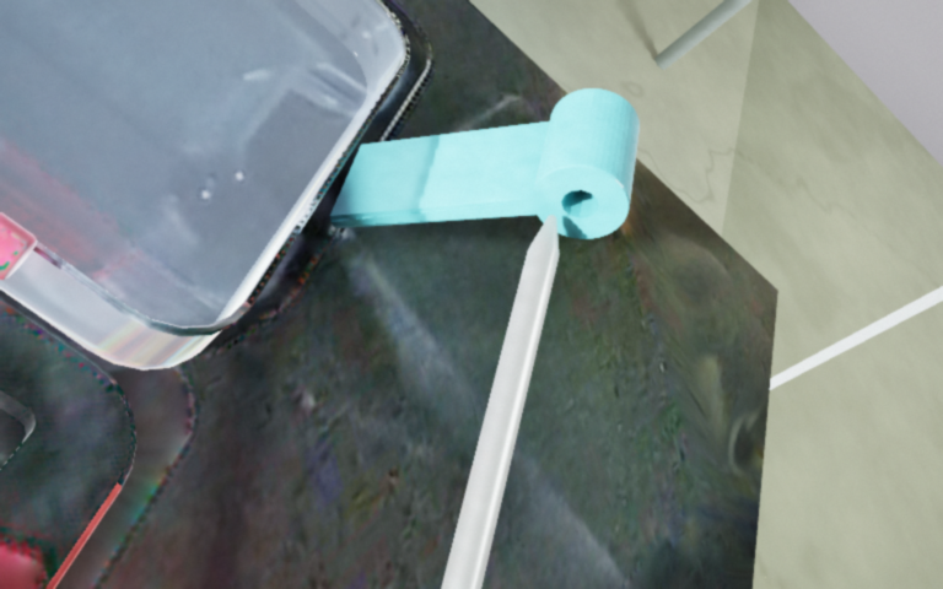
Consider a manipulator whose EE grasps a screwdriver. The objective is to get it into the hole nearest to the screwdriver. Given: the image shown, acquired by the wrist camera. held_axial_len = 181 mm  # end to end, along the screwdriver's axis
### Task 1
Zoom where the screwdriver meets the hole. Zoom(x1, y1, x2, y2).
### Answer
zoom(430, 140, 670, 380)
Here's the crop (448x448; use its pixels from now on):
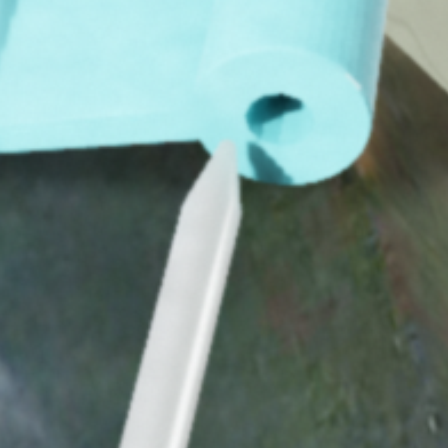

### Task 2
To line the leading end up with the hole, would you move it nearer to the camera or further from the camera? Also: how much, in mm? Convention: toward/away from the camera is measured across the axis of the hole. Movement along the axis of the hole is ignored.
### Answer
nearer, 1.5 mm

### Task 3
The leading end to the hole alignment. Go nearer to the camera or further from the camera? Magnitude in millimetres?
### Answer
nearer, 1.5 mm

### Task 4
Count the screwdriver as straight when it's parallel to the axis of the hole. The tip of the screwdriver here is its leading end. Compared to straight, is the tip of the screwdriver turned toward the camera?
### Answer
Yes

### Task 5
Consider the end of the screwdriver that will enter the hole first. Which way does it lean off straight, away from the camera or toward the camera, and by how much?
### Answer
Toward the camera, 9°

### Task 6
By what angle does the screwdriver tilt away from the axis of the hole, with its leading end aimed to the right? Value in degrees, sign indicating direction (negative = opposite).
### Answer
2

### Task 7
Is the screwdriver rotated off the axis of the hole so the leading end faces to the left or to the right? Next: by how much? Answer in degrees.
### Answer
right, 2°

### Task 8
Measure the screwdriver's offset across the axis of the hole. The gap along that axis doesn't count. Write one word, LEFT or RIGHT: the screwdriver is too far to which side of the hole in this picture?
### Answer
LEFT

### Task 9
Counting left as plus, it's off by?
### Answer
4.4 mm
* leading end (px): [228, 145]
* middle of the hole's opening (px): [280, 120]
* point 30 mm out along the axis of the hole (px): [237, 354]
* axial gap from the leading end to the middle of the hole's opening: 3.2 mm
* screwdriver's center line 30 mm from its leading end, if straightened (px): [178, 383]
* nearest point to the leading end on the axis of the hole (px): [276, 142]
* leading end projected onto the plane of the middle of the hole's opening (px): [232, 122]
